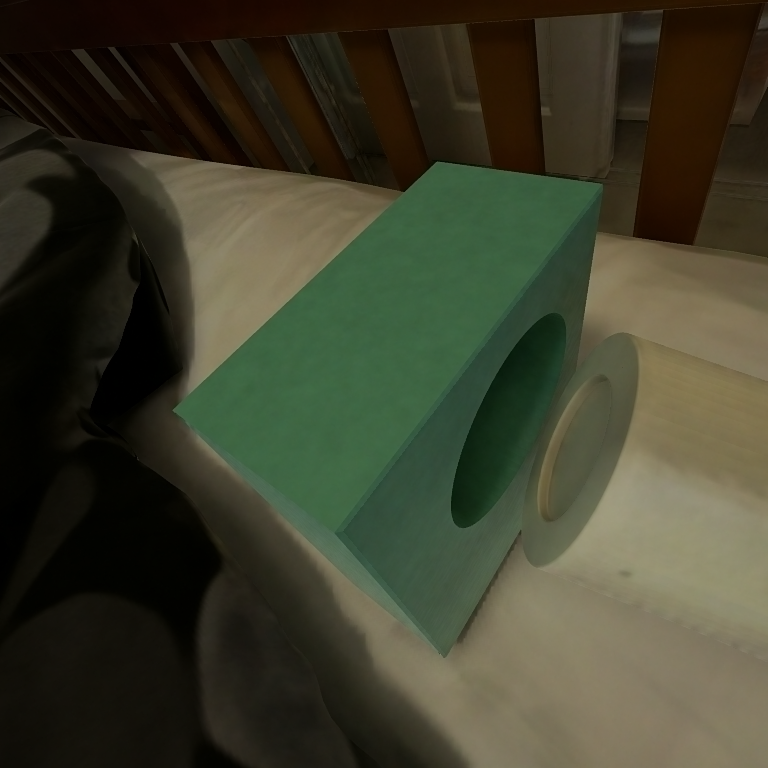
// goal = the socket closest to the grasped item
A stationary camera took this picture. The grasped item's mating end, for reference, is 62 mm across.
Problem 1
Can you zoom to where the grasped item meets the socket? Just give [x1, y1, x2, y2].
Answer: [320, 230, 760, 670]
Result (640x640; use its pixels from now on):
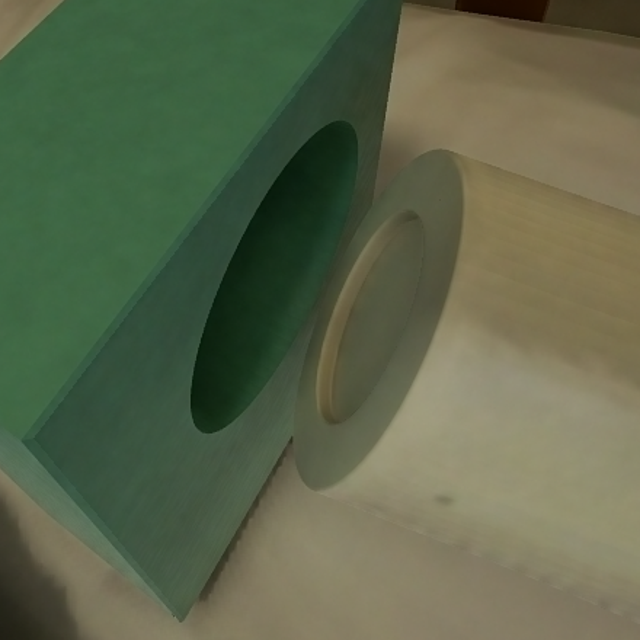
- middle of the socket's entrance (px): (282, 282)

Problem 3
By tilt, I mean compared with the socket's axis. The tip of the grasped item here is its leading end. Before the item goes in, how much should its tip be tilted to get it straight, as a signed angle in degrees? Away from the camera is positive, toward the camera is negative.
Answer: +25.1°

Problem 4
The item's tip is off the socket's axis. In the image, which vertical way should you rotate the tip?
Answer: Up
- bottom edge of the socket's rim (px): (213, 433)
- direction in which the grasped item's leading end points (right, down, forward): [-0.93, -0.36, 0.11]
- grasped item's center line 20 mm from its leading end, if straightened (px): (485, 369)
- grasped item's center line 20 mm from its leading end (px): (475, 357)
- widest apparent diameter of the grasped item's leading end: 366 px
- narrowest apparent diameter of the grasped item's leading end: 118 px
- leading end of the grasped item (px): (362, 314)
